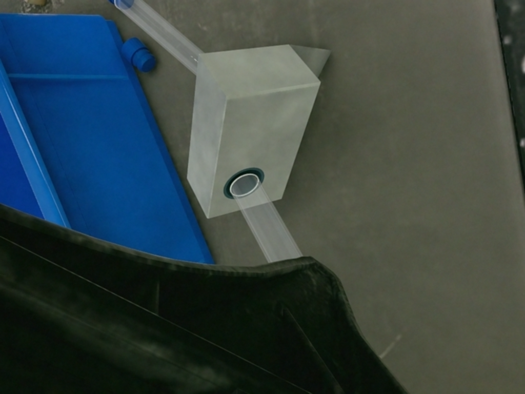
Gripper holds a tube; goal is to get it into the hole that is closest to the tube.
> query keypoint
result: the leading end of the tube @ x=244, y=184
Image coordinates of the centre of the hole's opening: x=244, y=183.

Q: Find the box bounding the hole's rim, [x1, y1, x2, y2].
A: [226, 169, 261, 197]

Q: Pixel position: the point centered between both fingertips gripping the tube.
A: x=280, y=272

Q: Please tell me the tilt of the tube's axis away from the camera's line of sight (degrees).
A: 53

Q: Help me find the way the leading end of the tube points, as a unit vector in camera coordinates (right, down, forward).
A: [-0.41, -0.72, 0.56]

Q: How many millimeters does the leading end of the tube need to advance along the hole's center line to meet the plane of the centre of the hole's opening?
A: 0.8 mm

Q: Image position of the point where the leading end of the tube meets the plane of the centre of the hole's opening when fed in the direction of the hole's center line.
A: x=243, y=183

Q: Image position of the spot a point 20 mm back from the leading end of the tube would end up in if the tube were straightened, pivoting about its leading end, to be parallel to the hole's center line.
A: x=267, y=223
